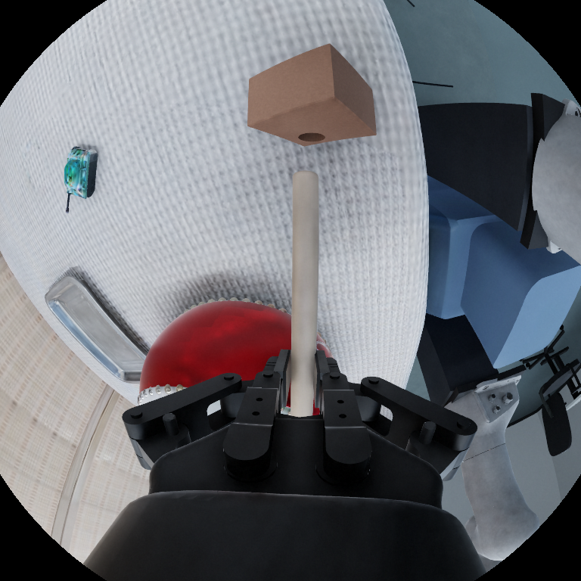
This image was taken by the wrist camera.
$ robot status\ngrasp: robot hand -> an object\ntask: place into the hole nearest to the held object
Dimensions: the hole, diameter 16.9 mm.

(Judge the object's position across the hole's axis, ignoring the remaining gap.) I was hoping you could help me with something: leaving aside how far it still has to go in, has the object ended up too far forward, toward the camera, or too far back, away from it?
forward
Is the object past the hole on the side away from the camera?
No
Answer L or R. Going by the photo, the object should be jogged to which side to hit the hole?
R
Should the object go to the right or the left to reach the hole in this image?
The right
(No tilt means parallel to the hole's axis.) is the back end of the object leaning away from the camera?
no
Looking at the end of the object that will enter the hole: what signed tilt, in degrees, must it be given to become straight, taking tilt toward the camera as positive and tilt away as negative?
8°
